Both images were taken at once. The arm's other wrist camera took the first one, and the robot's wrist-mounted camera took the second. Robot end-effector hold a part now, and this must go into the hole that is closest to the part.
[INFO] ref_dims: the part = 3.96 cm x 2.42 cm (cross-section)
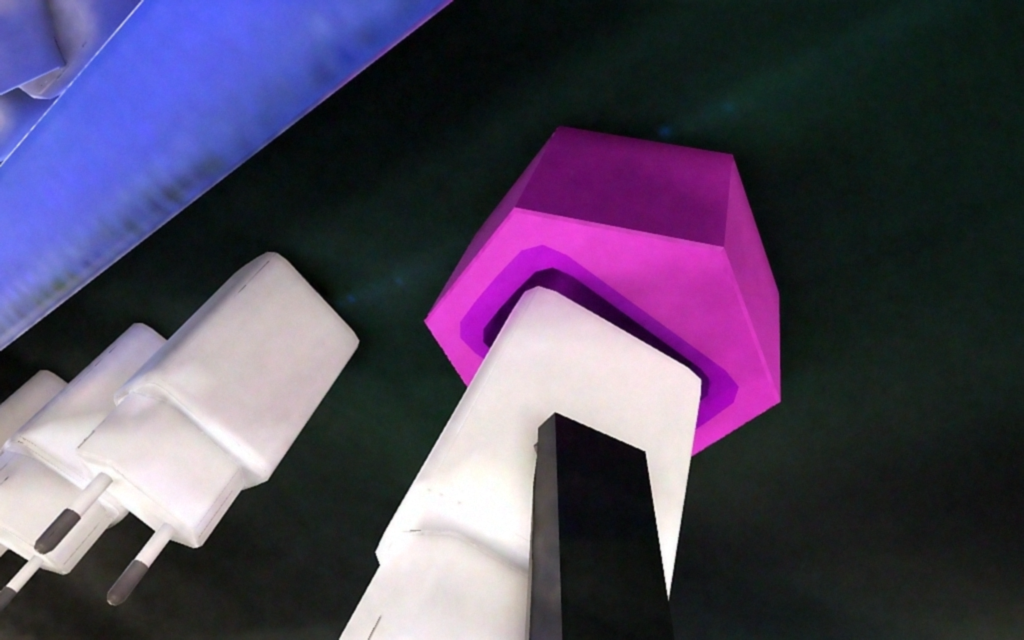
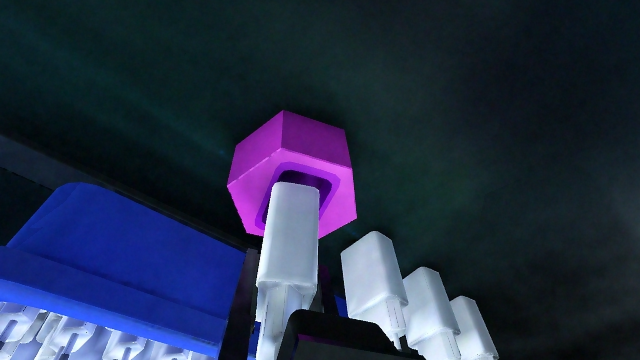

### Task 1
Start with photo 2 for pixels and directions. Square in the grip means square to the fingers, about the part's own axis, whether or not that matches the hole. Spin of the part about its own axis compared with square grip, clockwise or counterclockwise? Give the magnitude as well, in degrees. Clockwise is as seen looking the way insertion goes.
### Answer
counterclockwise, 8°
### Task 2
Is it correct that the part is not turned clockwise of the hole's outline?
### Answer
Yes
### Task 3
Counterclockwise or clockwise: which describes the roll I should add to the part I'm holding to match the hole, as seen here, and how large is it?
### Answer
Clockwise, 10°.
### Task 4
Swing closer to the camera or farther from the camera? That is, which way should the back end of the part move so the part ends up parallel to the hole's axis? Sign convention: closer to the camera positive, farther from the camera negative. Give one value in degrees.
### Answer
3
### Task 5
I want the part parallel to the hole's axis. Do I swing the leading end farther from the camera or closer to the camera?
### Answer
farther
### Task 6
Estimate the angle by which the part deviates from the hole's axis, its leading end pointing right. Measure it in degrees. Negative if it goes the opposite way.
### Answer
4
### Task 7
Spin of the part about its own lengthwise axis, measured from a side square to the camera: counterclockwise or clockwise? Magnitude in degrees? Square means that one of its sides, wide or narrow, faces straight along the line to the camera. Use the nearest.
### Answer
clockwise, 5°
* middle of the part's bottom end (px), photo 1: (593, 366)
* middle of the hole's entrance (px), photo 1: (593, 361)
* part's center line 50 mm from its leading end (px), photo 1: (518, 572)
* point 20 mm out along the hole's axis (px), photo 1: (573, 432)
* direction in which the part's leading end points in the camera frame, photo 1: [0.31, -0.55, 0.78]
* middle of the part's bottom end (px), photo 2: (291, 208)
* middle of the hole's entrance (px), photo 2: (295, 203)
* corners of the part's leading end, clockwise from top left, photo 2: (273, 178), (321, 186), (306, 233), (265, 227)
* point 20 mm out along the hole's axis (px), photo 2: (295, 231)
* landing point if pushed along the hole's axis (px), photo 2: (291, 203)
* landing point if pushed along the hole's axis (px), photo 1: (597, 354)
